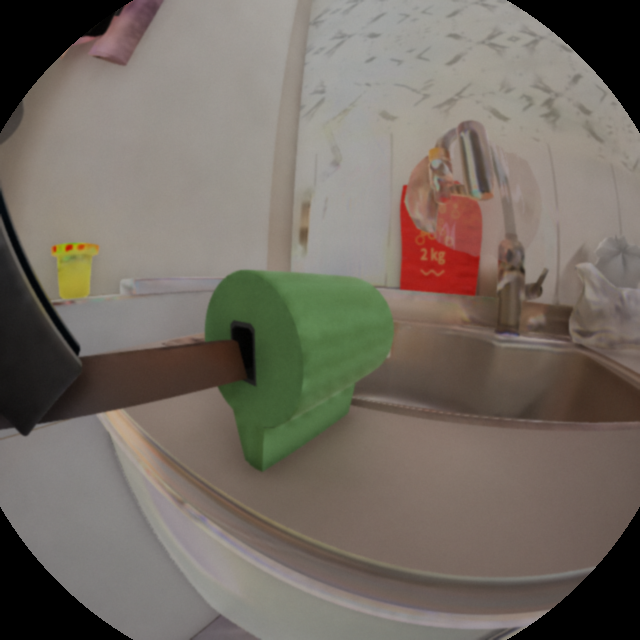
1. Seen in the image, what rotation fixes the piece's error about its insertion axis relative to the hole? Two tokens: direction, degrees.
clockwise 25

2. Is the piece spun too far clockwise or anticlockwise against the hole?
anticlockwise

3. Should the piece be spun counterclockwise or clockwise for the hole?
Clockwise

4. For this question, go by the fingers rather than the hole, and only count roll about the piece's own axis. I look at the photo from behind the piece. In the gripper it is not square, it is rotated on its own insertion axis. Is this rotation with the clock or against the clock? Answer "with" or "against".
against

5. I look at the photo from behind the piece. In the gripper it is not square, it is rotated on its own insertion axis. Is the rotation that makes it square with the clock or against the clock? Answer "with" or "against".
with

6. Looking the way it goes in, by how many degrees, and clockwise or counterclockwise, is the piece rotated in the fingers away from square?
It's rotated 23° counterclockwise away from square.

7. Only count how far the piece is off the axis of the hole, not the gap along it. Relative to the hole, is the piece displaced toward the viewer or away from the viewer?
Toward the viewer

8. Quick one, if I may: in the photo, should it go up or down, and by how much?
Up, 2 mm

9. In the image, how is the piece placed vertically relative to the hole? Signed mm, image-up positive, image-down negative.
-2 mm

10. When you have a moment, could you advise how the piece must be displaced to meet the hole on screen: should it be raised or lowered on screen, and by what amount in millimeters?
Raised, 2 mm

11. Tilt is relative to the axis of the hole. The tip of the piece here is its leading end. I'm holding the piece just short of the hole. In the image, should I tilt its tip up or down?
Up

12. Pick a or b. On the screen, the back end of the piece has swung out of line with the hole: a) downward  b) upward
b

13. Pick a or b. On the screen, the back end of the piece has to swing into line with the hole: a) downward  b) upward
a
